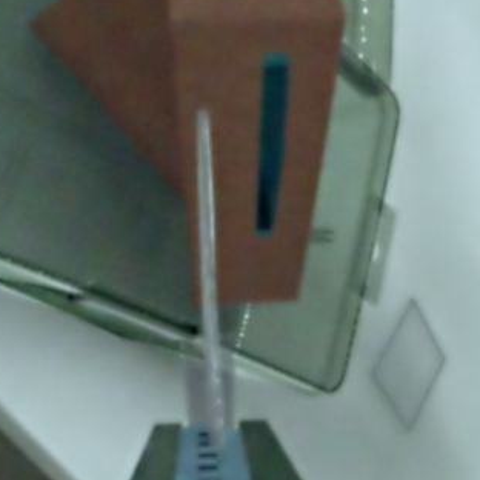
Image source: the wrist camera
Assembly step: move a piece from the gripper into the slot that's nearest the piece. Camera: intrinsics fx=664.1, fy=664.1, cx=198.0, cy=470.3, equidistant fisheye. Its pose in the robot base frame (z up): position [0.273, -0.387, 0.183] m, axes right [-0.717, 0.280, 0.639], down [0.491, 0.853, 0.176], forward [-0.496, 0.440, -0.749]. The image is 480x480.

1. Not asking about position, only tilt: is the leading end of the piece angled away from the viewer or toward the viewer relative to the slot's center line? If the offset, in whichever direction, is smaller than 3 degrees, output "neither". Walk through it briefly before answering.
If it were straight, the piece would be seen about 51° from end-on
It's seen about 41° from end-on
Its rear end leans 51 - 41 = 10° toward the viewer, so its leading end points away from the viewer
Answer: Away
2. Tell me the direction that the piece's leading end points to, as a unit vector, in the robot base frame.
[-0.64, -0.56, -0.53]
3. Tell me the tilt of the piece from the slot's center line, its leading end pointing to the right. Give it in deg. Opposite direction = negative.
-1
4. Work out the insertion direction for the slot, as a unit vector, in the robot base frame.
[-0.58, -0.69, -0.42]
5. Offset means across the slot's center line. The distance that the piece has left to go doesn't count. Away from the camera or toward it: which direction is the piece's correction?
Away from the camera.
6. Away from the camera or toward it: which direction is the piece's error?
Toward the camera.
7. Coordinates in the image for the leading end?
[208, 215]
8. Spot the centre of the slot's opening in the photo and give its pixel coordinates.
[271, 157]
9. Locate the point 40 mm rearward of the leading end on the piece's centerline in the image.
[220, 377]
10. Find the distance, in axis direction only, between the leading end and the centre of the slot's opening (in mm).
19.0 mm
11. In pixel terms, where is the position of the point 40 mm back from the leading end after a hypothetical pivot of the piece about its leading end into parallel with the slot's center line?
[220, 398]
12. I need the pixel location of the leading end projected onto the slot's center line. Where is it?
[280, 223]
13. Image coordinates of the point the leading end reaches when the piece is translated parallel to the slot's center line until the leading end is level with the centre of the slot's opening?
[203, 149]
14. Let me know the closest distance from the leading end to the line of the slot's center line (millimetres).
15.1 mm
